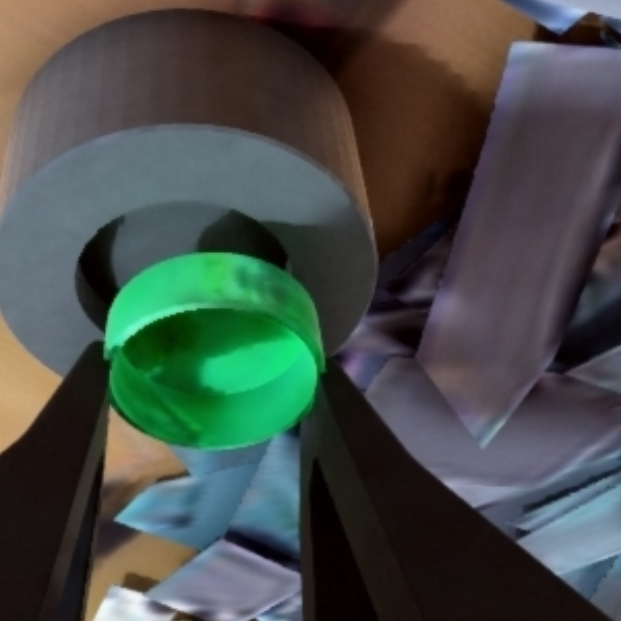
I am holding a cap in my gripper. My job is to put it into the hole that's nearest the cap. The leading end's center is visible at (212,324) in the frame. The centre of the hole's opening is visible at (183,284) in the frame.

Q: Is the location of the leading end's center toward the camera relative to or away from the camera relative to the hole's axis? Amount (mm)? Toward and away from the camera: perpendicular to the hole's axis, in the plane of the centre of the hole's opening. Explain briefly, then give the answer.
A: Leading end at (212,324), hole at (183,284)
Gap along the axis ≈ 6.8 mm
Pushed straight in, it lands at (211,291)
Its miss has a component of 7.8 px away from the camera
Scale that way ≈ 4.97 px/mm
Offset = 7.8 / 4.97 = 1.6 mm
So: Away, 1.6 mm

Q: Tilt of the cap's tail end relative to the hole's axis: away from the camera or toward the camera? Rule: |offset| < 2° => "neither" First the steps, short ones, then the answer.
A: If it were straight, the cap would be seen about 46° from end-on
It's seen about 45° from end-on
Its tail end leans 46 - 45 = 1° toward the camera, so its leading end points away from the camera
So: neither

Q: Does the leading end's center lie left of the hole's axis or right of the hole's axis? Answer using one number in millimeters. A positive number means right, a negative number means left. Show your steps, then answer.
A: Leading end at (212,324), hole at (183,284)
Gap along the axis ≈ 6.8 mm
Pushed straight in, it lands at (211,291)
Its miss has a component of 27.6 px right
Scale that way ≈ 6.94 px/mm
Offset = 27.6 / 6.94 = 4.0 mm
So: 4.0

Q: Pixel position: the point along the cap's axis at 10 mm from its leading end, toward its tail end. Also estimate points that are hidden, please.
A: (213,376)

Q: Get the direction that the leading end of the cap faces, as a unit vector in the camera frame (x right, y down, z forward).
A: [0.00, -0.53, 0.85]

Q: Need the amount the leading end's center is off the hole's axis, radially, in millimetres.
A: 4.3 mm
